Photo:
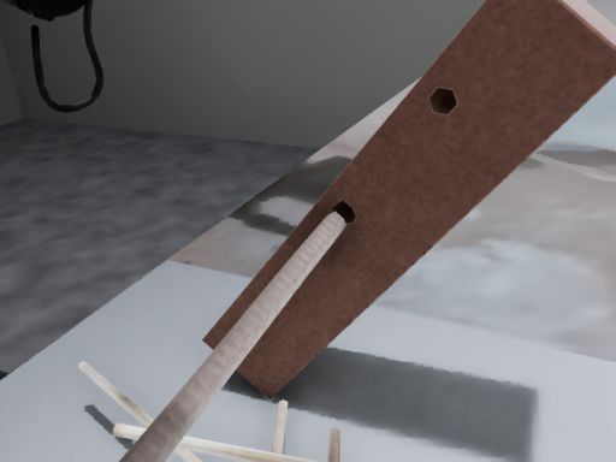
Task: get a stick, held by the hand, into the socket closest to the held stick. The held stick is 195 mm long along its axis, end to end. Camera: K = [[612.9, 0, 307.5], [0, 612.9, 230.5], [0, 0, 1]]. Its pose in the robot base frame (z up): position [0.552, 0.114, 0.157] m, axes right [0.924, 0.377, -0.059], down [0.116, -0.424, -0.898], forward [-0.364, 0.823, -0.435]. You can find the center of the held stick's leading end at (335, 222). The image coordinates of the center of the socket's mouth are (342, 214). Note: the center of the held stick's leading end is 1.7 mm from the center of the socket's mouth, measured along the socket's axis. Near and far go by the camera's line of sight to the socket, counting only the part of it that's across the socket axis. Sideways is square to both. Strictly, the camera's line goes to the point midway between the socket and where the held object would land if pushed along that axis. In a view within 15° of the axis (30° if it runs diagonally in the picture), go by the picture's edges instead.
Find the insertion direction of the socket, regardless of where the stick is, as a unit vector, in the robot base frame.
[0.00, 1.00, 0.00]
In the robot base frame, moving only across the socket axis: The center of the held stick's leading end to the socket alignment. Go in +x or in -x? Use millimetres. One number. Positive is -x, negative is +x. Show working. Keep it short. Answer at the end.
Move right ≈ 0.1 mm, along [0.80, 0.00, -0.61]
Move away from the camera ≈ -3.1 mm, along [-0.61, 0.00, -0.80]
x: 0.1 × 0.8 + -3.1 × -0.61 = 2.0 mm
Answer: -2.0
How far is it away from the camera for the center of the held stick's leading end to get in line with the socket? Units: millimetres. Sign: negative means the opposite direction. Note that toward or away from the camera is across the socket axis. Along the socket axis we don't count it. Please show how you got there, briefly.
Leading end at (335, 222), socket at (342, 214)
Gap along the axis ≈ 1.7 mm
Pushed straight in, it lands at (337, 220)
Its miss has a component of 8.7 px away from the camera
Scale that way ≈ 2.84 px/mm
Offset = 8.7 / 2.84 = 3.1 mm
Answer: -3.1
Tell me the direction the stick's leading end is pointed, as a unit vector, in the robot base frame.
[0.00, 1.00, 0.00]
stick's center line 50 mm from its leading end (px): (261, 312)
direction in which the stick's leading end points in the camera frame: [0.38, -0.42, 0.82]
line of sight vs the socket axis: 31 degrees
